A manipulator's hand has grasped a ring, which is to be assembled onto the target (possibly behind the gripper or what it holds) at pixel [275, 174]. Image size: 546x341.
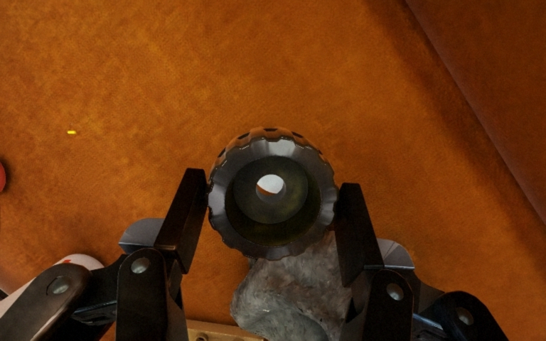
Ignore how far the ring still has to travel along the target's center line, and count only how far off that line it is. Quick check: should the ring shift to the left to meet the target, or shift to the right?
It should shift to the right.

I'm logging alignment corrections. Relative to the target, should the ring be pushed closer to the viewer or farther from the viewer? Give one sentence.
It should be pushed closer to the viewer.

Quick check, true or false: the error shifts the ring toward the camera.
False

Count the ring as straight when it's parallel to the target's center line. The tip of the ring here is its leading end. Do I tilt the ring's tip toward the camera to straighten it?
Yes.

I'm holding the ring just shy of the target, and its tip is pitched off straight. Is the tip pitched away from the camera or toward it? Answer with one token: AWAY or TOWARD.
AWAY

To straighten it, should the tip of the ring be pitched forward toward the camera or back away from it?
The tip should be pitched forward toward the camera.

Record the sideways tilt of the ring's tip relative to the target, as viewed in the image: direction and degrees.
Left, 9°
